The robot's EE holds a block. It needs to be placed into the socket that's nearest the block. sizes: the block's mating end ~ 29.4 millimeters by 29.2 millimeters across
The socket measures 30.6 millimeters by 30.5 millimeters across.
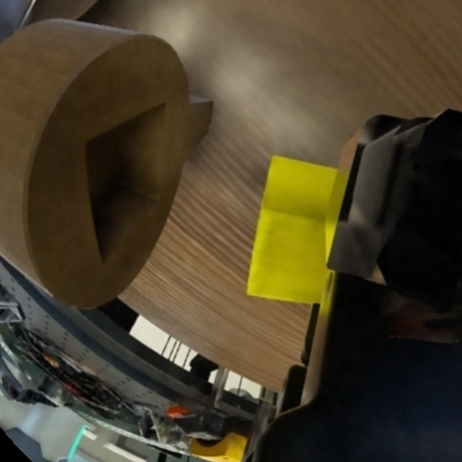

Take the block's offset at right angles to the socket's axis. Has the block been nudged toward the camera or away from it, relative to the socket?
Away from it

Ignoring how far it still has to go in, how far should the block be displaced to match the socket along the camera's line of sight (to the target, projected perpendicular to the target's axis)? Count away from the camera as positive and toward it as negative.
-18.4 mm

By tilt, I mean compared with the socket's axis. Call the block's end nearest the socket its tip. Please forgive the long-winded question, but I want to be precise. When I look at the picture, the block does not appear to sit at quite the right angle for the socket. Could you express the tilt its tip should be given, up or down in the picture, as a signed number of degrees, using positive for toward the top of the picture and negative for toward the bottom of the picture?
+5°

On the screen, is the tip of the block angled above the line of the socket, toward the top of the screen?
No

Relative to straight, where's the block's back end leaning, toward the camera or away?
It's leaning away from the camera.

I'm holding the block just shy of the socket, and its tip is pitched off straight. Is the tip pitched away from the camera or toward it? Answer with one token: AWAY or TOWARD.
TOWARD
